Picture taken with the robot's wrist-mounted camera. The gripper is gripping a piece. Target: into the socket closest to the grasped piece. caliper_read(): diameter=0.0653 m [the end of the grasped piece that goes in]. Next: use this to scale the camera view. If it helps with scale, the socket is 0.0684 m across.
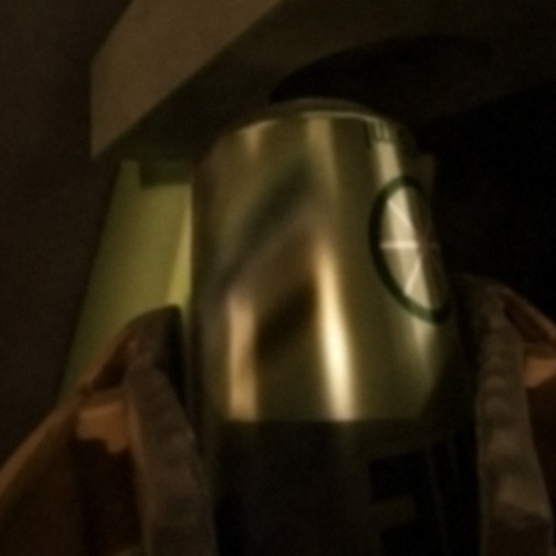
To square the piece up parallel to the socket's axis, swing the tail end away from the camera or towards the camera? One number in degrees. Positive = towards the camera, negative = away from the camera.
-8.5
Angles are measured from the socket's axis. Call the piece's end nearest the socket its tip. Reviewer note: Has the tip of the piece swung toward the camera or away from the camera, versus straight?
The tip has swung 8.5° away from the camera.
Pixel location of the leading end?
(300, 135)
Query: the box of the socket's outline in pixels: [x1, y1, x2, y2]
[269, 34, 496, 124]
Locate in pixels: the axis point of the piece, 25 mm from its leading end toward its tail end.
(309, 216)
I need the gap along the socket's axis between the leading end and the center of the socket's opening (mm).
11
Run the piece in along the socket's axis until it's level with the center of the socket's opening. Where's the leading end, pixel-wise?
(296, 101)
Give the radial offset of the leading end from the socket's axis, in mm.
26
